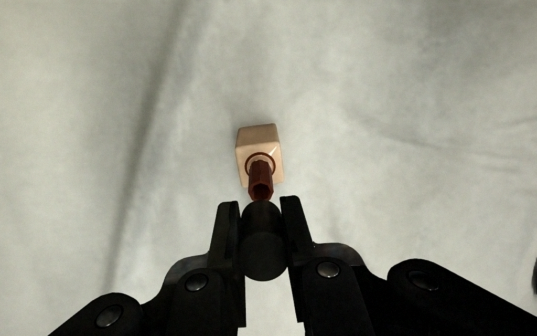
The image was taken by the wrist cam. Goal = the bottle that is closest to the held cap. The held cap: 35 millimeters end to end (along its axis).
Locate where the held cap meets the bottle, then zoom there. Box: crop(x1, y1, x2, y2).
crop(170, 146, 360, 336)
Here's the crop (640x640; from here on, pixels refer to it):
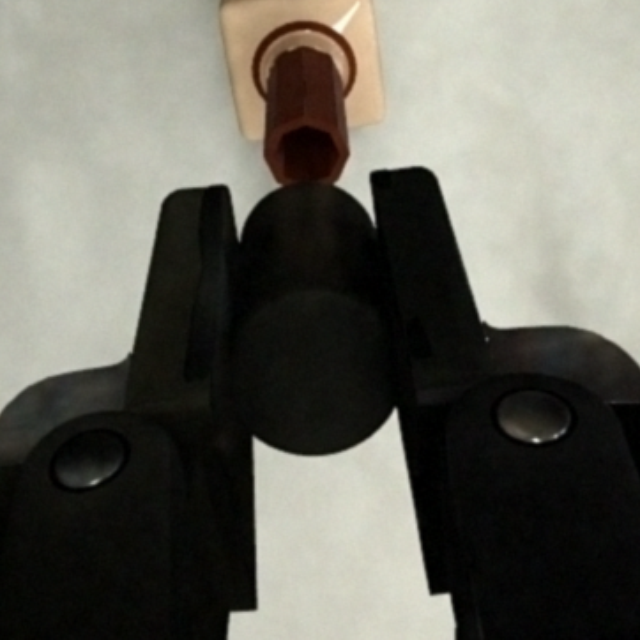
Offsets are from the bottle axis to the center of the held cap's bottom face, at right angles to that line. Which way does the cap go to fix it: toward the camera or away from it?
Away from the camera, 2.4 mm.
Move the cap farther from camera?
Yes
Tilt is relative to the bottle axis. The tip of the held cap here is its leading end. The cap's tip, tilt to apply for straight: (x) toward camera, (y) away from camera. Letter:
x
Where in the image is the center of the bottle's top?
(306, 155)
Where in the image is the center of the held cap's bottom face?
(308, 246)
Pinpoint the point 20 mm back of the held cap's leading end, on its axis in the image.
(311, 311)
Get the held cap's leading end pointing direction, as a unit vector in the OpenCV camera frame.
[-0.03, -0.18, 0.98]
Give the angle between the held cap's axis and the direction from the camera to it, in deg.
19.3
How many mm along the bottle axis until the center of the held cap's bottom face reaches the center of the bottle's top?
29.1 mm
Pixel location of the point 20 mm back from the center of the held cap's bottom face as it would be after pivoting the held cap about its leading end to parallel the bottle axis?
(311, 348)
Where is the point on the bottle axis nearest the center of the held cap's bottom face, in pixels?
(309, 263)
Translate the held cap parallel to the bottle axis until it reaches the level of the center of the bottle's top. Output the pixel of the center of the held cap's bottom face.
(305, 140)
